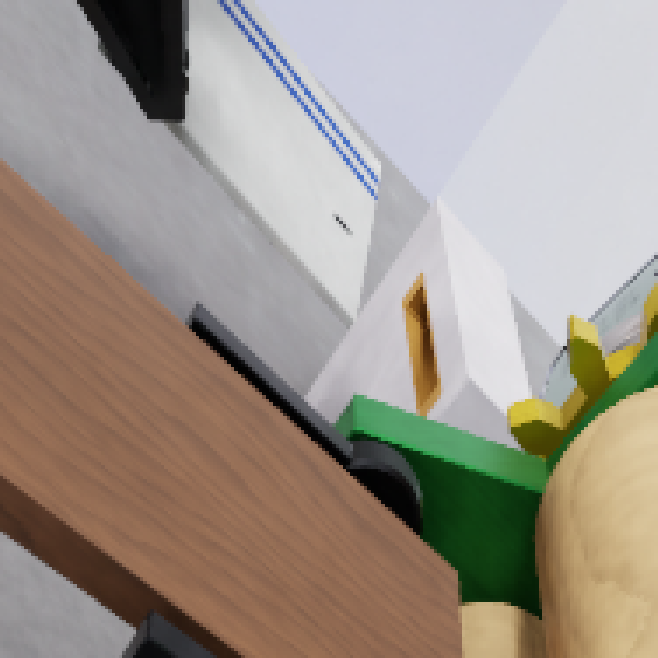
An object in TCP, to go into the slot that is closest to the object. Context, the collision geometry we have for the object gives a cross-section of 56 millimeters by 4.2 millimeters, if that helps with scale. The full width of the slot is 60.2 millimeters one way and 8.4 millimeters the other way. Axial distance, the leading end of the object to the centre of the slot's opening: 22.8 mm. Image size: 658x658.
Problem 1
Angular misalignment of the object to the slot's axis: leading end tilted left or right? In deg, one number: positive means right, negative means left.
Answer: -4

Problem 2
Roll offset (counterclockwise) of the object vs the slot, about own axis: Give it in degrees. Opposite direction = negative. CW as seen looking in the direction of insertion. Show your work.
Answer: Across its leading end, its midline runs from [361, 253] to [370, 244]
Matched to the slot, that would run from [361, 255] to [370, 242]
So it's rolled about 21° clockwise
Final answer: -21

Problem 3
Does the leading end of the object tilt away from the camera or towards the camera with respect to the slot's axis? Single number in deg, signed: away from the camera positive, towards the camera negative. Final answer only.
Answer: 6
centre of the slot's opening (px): [421, 344]
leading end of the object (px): [366, 248]
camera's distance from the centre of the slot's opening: 48.6 cm
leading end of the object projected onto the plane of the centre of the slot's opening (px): [417, 302]
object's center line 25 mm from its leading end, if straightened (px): [305, 185]
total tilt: 7°
